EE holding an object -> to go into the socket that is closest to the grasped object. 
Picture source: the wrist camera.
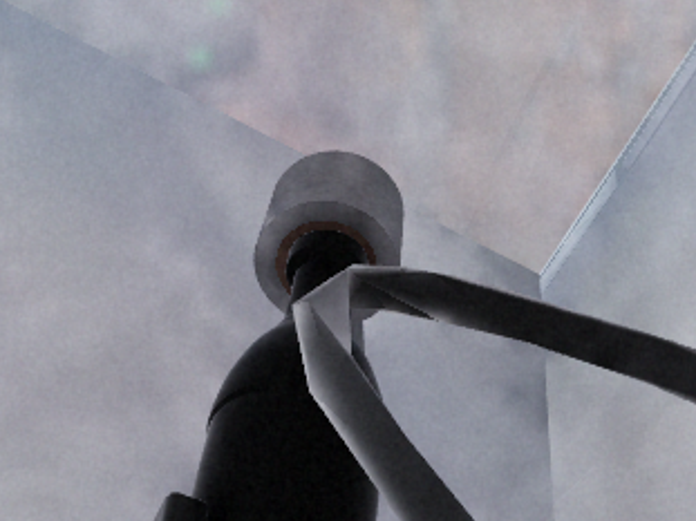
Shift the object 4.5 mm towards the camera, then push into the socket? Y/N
No. That move goes the wrong way. Swing the object's tail end 13° towards the camera, pivoting on its leading end. Shift the object 4.5 mm away from the camera. Then guide it straight in.
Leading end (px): (328, 257)
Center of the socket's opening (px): (326, 266)
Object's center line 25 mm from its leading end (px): (313, 342)
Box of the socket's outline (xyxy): [285, 229, 367, 301]
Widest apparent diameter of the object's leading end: 80 px
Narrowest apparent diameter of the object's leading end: 60 px
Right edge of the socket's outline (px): (366, 274)
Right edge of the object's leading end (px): (368, 265)
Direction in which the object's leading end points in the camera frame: [0.14, -0.59, 0.80]
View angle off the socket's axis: 29°
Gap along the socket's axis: 4.2 mm
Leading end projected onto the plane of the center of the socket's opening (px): (330, 248)
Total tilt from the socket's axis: 13°
